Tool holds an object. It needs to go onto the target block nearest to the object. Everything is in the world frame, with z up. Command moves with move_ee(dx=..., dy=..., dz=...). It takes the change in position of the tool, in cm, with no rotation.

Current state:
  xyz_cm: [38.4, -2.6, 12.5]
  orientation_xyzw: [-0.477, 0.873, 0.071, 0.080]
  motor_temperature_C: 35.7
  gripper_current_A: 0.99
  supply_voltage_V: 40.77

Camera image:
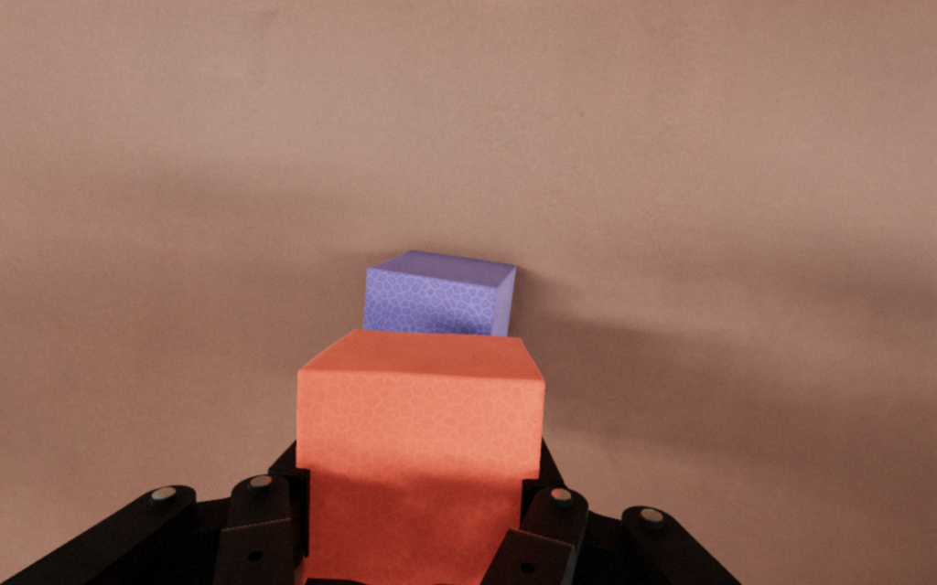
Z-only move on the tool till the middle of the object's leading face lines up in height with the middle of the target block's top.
move_ee(dx=0.0, dy=0.0, dz=-4.4)
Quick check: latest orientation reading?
[-0.477, 0.873, 0.071, 0.080]
